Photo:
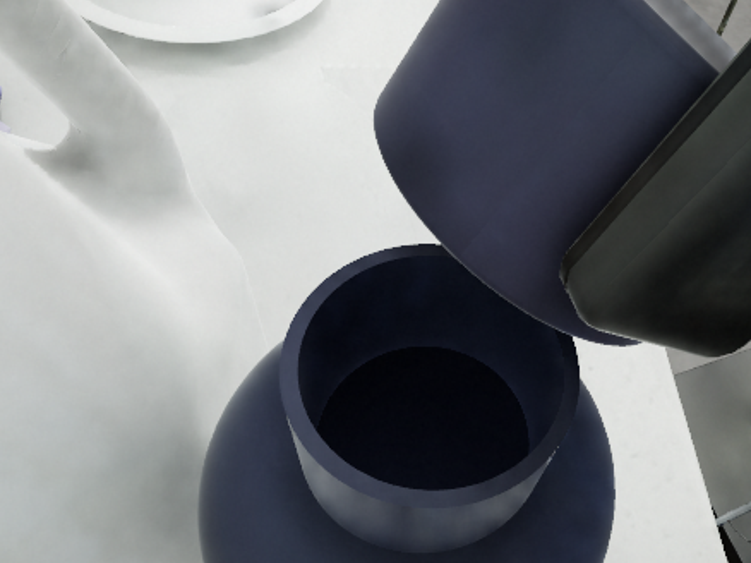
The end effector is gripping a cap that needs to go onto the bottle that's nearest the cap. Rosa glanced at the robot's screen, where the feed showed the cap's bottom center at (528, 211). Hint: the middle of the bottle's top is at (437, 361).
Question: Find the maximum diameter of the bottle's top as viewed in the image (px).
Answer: 301 px

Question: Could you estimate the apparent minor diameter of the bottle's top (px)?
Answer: 264 px

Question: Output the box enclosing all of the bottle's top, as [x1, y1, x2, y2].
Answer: [280, 244, 580, 508]

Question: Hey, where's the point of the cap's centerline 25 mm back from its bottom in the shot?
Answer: (674, 41)

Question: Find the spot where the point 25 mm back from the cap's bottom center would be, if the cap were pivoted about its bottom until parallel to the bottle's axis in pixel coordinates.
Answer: (578, 30)

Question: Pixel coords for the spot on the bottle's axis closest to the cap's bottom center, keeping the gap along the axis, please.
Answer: (445, 303)

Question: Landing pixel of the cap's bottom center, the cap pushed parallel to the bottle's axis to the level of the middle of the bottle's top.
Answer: (511, 275)

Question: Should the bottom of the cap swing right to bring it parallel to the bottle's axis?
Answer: yes

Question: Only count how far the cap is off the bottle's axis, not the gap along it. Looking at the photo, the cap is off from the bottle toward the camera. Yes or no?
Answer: No

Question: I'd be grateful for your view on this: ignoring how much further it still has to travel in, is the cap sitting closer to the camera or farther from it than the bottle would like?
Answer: farther

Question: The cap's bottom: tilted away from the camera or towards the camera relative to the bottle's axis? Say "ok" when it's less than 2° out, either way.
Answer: towards
